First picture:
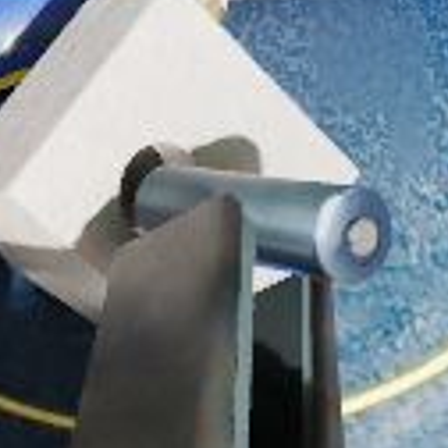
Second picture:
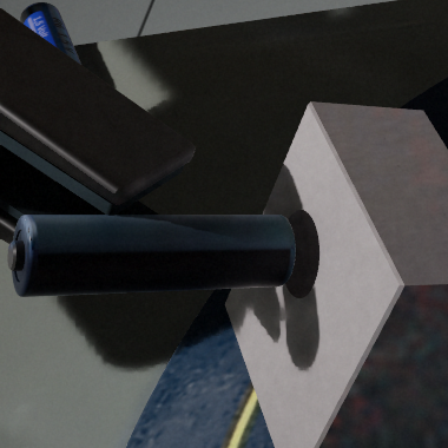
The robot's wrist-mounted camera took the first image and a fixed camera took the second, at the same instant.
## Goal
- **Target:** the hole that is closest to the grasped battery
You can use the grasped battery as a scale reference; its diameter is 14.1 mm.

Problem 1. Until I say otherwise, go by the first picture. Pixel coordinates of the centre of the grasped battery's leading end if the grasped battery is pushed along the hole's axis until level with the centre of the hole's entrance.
(159, 202)

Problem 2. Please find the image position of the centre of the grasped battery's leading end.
(167, 204)

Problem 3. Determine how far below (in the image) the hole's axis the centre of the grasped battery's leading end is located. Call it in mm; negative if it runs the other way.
2

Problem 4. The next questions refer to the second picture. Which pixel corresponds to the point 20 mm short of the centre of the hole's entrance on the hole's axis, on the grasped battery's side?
(202, 254)

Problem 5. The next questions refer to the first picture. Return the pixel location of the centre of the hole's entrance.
(161, 190)

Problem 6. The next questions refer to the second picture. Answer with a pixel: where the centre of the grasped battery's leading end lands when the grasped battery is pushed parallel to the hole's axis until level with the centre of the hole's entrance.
(294, 250)

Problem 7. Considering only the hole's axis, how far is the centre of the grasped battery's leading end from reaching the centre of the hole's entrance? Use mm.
3 mm

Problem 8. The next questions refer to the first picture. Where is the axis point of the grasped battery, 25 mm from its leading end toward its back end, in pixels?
(253, 219)

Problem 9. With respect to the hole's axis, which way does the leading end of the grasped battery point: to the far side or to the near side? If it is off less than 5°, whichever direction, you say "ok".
ok

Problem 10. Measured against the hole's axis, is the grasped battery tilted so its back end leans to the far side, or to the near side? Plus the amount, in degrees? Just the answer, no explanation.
0°

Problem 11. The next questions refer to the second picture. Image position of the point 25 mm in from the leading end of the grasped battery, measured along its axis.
(157, 252)

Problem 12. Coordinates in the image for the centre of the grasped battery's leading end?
(281, 250)

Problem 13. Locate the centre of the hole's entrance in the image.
(299, 253)

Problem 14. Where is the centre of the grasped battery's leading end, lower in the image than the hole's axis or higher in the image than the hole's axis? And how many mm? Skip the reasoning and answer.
Higher, 1 mm

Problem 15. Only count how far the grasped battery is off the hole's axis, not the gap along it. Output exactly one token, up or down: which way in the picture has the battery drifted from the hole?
up
